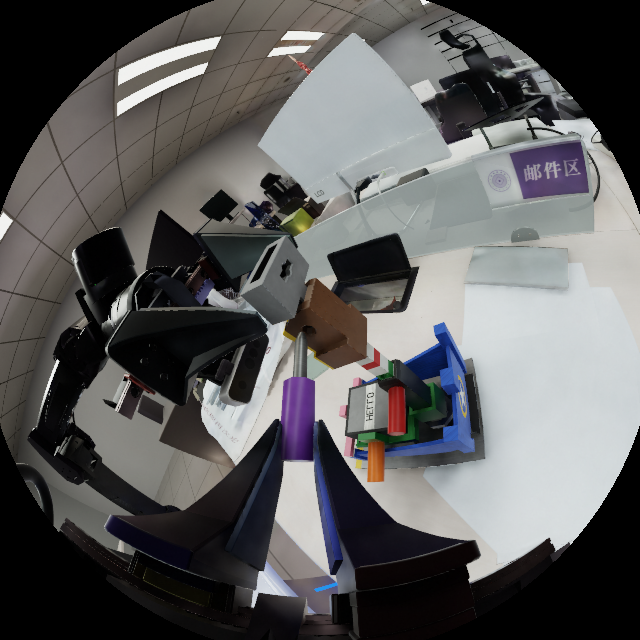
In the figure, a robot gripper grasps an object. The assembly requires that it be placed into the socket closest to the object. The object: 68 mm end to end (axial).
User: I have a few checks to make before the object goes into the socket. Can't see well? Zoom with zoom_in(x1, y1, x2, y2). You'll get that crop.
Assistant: zoom_in(260, 300, 360, 400)
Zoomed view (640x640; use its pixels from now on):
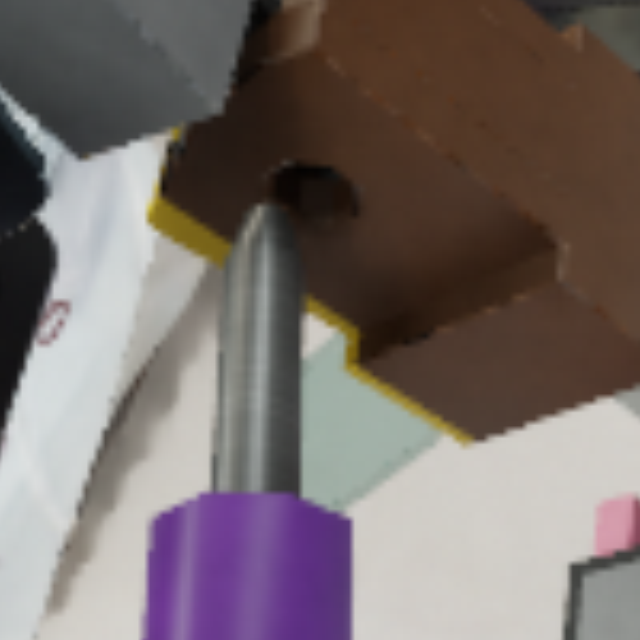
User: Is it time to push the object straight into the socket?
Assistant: Not yet. Swing the object's back end 8 deg left, pivoting on its leading end. Shift the object 3 mm right. Then push it straight in.
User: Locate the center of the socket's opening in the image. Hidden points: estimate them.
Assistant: [310, 195]
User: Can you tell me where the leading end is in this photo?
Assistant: [267, 213]
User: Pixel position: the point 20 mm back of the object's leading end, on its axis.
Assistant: [258, 416]
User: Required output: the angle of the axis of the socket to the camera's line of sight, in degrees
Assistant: 53
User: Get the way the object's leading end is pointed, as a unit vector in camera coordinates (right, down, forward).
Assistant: [-0.01, -0.78, 0.63]
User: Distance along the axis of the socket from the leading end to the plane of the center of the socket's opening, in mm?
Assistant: 3 mm
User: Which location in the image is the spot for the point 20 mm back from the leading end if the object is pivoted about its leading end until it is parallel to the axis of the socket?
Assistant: [222, 411]
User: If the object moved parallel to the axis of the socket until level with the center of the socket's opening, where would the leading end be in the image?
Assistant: [273, 189]
